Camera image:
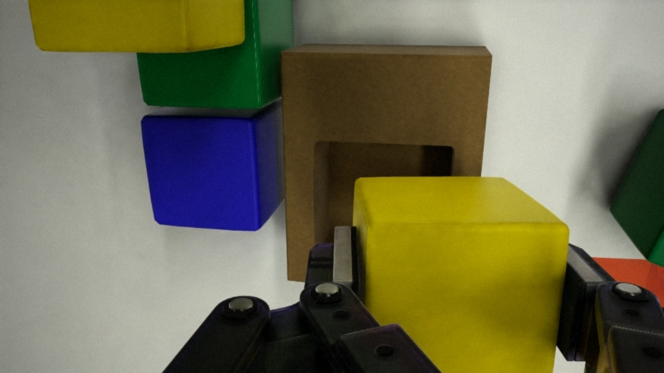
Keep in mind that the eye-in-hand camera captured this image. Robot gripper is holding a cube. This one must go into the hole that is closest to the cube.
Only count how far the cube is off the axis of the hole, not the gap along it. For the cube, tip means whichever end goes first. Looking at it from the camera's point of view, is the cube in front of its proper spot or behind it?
front

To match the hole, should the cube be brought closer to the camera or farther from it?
Farther

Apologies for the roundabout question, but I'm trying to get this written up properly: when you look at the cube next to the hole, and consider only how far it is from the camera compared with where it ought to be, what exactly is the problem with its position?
It's too close to the camera

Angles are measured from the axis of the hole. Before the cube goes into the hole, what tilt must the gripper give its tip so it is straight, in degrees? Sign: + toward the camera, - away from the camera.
+6°

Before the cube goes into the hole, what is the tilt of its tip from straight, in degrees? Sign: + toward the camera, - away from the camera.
-6°

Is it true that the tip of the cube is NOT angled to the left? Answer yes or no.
no

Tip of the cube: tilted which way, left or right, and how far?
10° to the left

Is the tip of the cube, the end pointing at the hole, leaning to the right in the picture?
No

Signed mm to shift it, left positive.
19.1 mm

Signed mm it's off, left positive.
-19.1 mm
